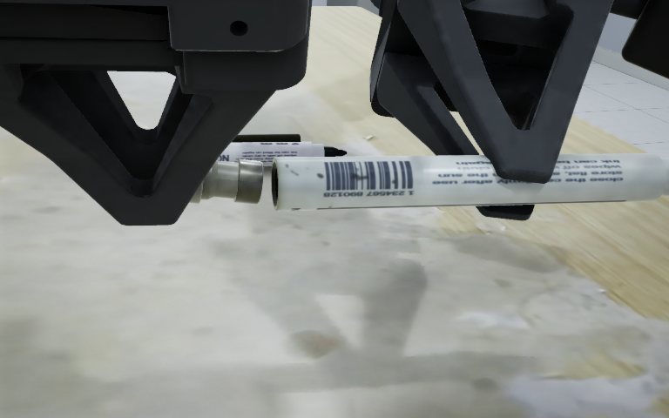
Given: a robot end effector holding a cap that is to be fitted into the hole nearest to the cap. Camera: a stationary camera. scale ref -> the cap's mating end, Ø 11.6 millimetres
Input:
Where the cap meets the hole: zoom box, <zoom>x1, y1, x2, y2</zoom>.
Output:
<zoom>190, 130, 290, 230</zoom>
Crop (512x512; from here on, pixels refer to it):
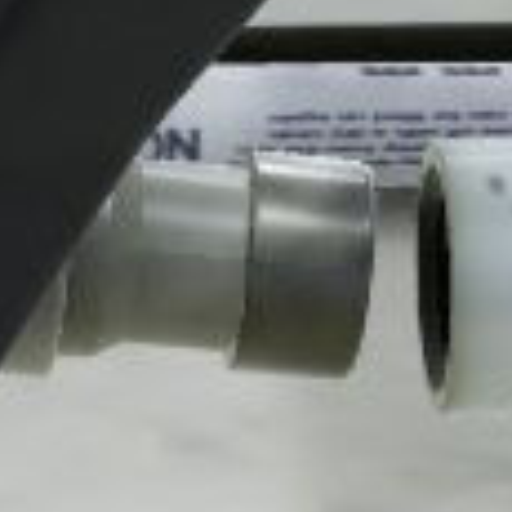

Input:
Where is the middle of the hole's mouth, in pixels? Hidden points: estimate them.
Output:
(433, 278)

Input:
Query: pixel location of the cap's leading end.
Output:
(357, 273)

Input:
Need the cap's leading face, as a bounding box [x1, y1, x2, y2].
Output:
[339, 163, 376, 382]

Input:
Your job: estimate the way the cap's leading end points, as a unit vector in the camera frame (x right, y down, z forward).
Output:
[0.97, 0.09, 0.24]

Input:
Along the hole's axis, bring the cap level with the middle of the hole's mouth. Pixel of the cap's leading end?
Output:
(434, 271)

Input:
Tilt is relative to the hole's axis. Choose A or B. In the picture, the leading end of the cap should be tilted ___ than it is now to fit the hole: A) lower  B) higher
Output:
B

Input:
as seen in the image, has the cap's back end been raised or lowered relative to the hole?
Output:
it's been raised.

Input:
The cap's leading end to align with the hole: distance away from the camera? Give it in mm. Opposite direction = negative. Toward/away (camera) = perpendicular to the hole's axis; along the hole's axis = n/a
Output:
+0.4

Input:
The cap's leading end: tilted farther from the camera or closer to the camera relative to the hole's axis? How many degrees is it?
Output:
1° farther
